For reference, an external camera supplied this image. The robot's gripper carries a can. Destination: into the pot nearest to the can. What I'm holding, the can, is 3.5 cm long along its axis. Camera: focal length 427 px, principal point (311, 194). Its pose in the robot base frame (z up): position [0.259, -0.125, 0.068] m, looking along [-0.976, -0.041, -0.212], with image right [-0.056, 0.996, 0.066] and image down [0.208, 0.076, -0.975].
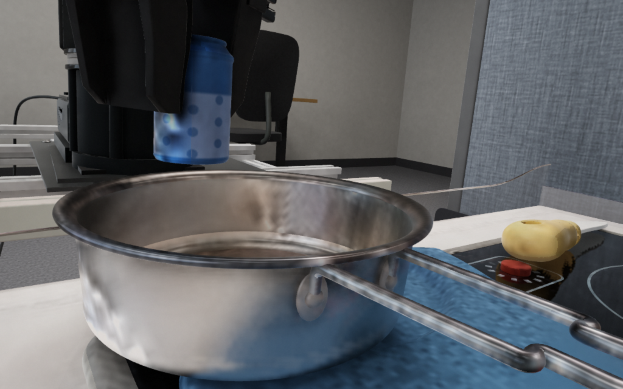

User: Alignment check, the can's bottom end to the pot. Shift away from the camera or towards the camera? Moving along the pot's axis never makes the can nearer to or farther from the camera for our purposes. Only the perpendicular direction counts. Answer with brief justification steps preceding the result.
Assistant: Leading end at (192, 159), pot at (252, 198)
Gap along the axis ≈ 8.7 mm
Pushed straight in, it lands at (191, 187)
Its miss has a component of 9.2 px away from the camera
Scale that way ≈ 0.74 px/mm
Offset = 9.2 / 0.74 = 12.4 mm
=> towards
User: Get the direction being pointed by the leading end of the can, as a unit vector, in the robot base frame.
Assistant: [0.01, -0.01, -1.00]
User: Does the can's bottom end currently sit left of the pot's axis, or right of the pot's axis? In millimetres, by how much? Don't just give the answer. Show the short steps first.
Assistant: Leading end at (192, 159), pot at (252, 198)
Gap along the axis ≈ 8.7 mm
Pushed straight in, it lands at (191, 187)
Its miss has a component of 61.1 px left
Scale that way ≈ 3.48 px/mm
Offset = 61.1 / 3.48 = 17.6 mm
=> left, 17.6 mm
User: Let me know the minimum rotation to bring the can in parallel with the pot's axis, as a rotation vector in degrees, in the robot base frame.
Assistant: [1, 1, 0]
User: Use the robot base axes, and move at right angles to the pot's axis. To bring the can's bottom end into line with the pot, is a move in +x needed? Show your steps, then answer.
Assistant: Move right ≈ 17.6 mm, along [-0.25, 0.97, 0.00]
Move away from the camera ≈ -12.4 mm, along [-0.97, -0.25, 0.00]
x: 17.6 × -0.25 + -12.4 × -0.97 = 7.6 mm
=> yes
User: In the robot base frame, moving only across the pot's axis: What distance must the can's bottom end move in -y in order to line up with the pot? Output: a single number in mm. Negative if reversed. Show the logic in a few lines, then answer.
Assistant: Move right ≈ 17.6 mm, along [-0.25, 0.97, 0.00]
Move away from the camera ≈ -12.4 mm, along [-0.97, -0.25, 0.00]
y: 17.6 × 0.97 + -12.4 × -0.25 = 20.2 mm
=> -20.2
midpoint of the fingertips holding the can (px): (176, 119)
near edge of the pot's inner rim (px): (269, 256)
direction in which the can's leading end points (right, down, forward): [-0.08, 0.98, 0.20]
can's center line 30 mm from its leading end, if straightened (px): (192, 54)
